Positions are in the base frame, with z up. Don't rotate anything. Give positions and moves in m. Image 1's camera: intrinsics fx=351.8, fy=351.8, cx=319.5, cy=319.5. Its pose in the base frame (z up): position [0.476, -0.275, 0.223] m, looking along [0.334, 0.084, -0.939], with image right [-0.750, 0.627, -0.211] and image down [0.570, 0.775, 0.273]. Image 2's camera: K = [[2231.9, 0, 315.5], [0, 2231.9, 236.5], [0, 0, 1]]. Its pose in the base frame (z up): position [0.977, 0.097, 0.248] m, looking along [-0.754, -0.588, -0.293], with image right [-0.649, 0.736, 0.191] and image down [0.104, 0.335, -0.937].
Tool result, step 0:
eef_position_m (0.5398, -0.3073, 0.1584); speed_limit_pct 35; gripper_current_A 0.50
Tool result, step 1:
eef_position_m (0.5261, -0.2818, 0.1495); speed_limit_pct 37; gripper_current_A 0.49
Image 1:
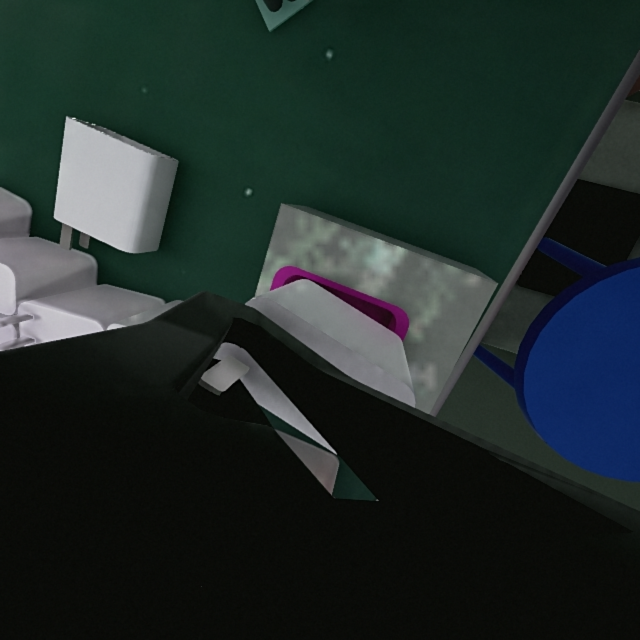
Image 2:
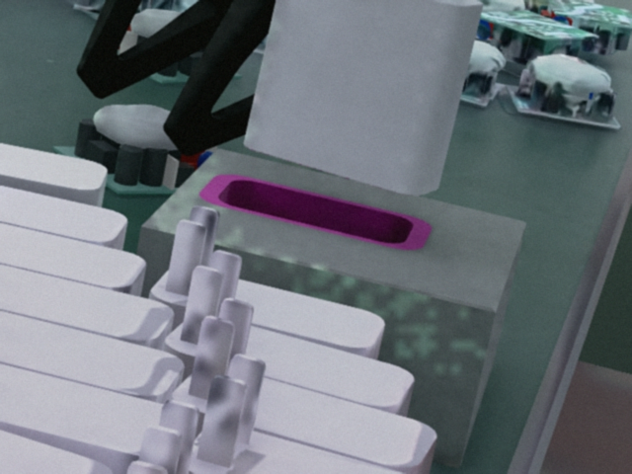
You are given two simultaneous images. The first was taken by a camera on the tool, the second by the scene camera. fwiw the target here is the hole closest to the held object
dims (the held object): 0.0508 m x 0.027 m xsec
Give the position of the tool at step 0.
(0.5398, -0.3073, 0.1584)
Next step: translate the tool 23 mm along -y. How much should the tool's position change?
(0.0000, -0.0230, 0.0000)
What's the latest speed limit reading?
37%
